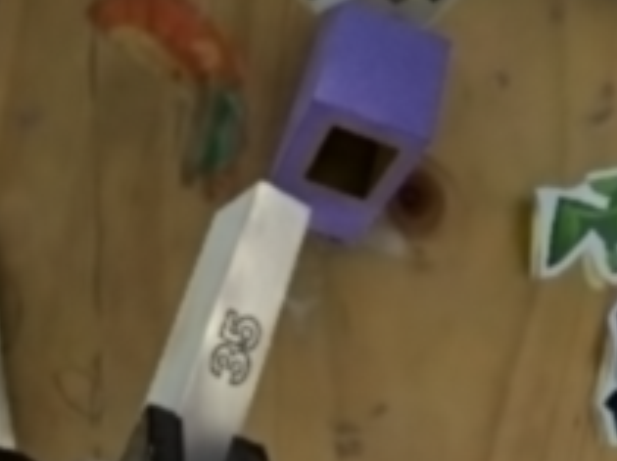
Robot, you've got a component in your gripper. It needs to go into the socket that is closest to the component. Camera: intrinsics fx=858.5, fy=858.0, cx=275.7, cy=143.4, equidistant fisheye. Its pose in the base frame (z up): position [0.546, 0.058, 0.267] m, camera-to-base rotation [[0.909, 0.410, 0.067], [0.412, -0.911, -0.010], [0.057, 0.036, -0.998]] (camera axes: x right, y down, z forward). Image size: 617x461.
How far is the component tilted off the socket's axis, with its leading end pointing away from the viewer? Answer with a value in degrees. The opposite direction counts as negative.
-1
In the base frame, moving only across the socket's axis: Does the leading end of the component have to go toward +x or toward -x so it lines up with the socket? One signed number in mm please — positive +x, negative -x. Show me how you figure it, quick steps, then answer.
Move to the right ≈ 17.1 mm, along [0.98, 0.14, 0.11]
Move away from the viewer ≈ 7.5 mm, along [0.17, -0.54, -0.82]
x: 17.1 × 0.98 + 7.5 × 0.17 = 18.0 mm
Answer: 18.0
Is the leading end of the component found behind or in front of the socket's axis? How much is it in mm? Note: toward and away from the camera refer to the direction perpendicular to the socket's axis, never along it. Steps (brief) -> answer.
Leading end at [262, 210], socket at [349, 164]
Gap along the axis ≈ 23.5 mm
Pushed straight in, it lands at [288, 129]
Its miss has a component of 16.6 px toward the viewer
Scale that way ≈ 2.21 px/mm
Offset = 16.6 / 2.21 = 7.5 mm
Answer: 7.5 mm in front
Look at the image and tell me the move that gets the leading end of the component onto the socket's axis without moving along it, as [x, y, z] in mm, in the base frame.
[18.1, -1.7, -4.2]
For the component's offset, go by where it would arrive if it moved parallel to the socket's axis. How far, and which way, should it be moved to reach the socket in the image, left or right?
17.1 mm right
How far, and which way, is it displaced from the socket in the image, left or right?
17.1 mm left
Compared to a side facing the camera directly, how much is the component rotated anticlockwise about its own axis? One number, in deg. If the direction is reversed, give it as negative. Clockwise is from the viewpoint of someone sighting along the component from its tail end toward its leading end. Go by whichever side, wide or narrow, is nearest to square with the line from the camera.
-20
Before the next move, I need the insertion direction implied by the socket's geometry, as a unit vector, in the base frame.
[-0.05, 0.83, -0.55]
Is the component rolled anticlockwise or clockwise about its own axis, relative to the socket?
clockwise
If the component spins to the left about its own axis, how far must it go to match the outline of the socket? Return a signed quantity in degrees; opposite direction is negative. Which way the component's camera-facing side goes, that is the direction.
16
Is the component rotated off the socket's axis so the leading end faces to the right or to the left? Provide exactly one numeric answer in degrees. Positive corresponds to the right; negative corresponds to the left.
1
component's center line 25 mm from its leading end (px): [229, 305]
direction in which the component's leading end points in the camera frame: [0.28, -0.80, 0.53]
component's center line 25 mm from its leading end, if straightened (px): [231, 305]
